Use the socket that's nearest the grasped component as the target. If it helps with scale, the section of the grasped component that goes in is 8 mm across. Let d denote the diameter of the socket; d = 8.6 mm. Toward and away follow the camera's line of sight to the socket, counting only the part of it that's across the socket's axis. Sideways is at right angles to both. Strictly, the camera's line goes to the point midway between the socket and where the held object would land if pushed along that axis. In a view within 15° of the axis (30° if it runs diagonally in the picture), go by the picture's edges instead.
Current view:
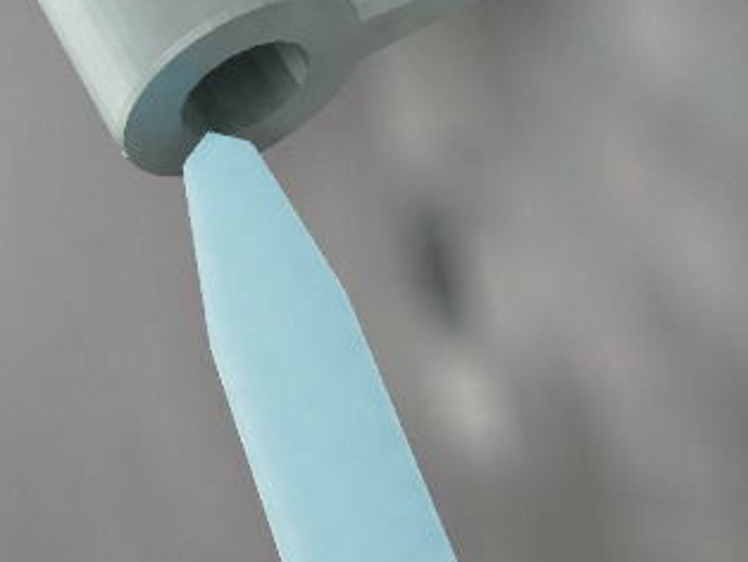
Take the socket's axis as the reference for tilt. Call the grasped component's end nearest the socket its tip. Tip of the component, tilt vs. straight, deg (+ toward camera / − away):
-4°
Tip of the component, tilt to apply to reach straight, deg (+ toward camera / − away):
4°
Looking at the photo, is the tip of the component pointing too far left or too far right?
It's pointing too far right.
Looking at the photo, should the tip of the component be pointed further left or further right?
It should be pointed further left.
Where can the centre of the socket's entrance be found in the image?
(245, 90)
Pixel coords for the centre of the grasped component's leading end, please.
(208, 131)
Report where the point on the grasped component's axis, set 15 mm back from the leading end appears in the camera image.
(290, 353)
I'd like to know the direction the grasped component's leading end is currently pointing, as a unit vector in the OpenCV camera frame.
[-0.25, -0.73, 0.63]
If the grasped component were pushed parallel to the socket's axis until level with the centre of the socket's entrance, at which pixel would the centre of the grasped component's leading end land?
(199, 117)
